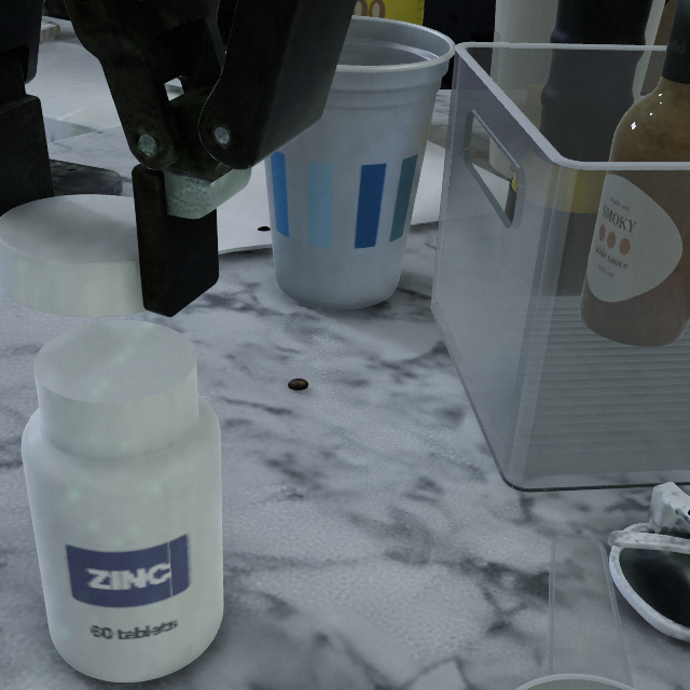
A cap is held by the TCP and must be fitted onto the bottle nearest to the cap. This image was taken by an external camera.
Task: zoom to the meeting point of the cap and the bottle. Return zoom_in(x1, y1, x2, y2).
zoom_in(0, 110, 350, 460)
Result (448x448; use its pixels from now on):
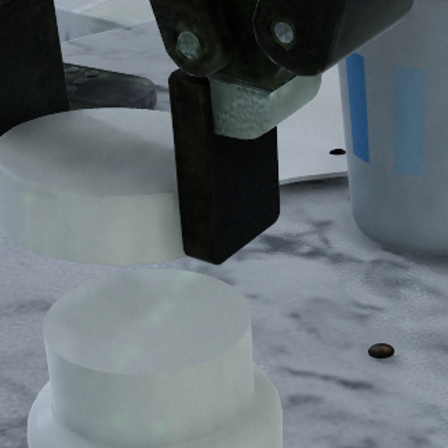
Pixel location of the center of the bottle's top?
(148, 317)
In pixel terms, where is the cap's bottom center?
(122, 212)
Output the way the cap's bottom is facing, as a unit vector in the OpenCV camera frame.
[-0.09, 0.88, 0.46]
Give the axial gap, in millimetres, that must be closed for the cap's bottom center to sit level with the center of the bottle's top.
20 mm
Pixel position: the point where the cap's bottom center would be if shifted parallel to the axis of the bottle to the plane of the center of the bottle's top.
(130, 301)
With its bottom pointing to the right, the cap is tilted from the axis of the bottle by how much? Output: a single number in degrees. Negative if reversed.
-3
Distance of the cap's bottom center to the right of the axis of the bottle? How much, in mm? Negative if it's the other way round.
-3
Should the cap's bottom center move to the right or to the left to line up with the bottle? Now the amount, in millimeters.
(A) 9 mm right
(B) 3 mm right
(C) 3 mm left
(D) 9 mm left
B
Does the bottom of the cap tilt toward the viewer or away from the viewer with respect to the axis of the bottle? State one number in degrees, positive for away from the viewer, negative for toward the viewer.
-2
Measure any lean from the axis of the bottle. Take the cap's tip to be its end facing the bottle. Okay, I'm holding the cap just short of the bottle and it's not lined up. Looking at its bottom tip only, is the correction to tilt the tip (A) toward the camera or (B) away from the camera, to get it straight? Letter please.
B
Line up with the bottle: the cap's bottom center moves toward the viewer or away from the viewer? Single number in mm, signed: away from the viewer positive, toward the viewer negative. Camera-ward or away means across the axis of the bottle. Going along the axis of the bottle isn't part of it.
-7
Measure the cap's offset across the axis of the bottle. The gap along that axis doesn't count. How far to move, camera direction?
7 mm toward the camera.
